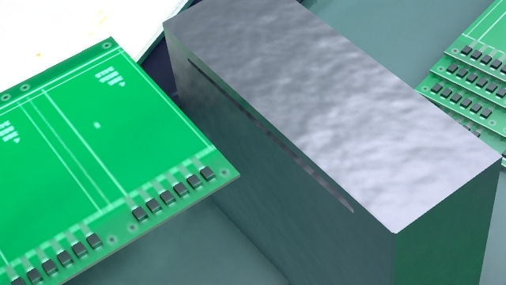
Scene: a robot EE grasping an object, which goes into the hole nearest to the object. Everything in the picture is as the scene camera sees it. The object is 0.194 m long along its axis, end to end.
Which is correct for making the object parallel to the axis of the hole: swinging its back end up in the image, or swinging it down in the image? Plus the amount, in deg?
2° down
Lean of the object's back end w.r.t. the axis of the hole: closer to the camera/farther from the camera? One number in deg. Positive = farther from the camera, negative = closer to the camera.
1
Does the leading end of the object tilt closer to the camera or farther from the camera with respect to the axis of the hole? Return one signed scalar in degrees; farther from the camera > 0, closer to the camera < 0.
-1
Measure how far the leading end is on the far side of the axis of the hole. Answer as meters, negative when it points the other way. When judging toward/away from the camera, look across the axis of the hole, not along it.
0.0300
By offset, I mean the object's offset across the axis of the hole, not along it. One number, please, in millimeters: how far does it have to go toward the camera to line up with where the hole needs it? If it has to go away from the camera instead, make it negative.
+30.0 mm
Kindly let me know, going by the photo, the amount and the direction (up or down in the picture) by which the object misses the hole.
Up, 22.6 mm
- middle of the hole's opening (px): (263, 129)
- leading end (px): (170, 100)
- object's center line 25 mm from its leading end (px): (103, 137)
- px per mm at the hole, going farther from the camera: 1.2
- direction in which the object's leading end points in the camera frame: [0.81, -0.48, 0.32]
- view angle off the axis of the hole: 69°
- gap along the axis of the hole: 0.0110 m
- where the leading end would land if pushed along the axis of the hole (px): (198, 84)
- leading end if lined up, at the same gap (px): (233, 147)
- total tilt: 2°
